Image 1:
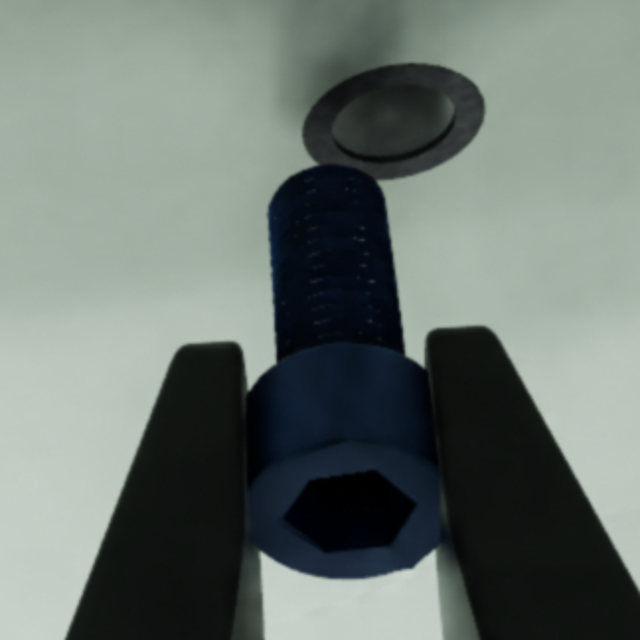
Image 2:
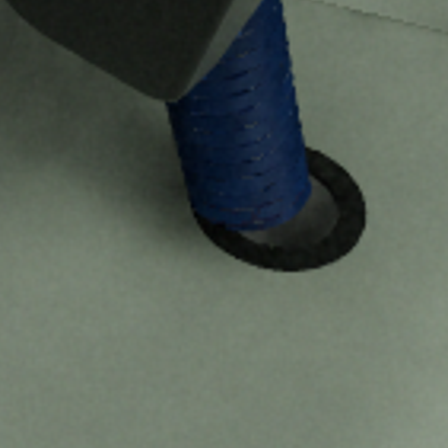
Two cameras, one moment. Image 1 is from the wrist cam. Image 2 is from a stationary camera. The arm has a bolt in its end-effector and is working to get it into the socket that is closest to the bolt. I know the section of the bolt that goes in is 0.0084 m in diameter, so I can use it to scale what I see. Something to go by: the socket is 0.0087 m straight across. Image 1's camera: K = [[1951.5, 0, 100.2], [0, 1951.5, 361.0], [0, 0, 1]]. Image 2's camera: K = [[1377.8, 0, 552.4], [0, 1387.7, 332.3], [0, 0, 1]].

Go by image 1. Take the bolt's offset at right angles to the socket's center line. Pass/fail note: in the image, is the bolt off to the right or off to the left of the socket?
Off to the left
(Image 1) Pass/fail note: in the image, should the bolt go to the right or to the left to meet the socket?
To the right
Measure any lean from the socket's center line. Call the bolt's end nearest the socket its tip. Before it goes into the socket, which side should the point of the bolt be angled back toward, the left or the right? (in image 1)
It should be angled back toward the left.
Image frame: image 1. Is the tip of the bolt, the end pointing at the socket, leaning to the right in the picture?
Yes
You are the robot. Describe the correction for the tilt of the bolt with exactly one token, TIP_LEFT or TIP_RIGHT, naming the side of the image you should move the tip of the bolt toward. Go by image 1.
TIP_LEFT
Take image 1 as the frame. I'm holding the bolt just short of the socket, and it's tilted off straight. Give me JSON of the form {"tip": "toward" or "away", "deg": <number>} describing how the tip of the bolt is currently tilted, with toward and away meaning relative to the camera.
{"tip": "away", "deg": 15.8}
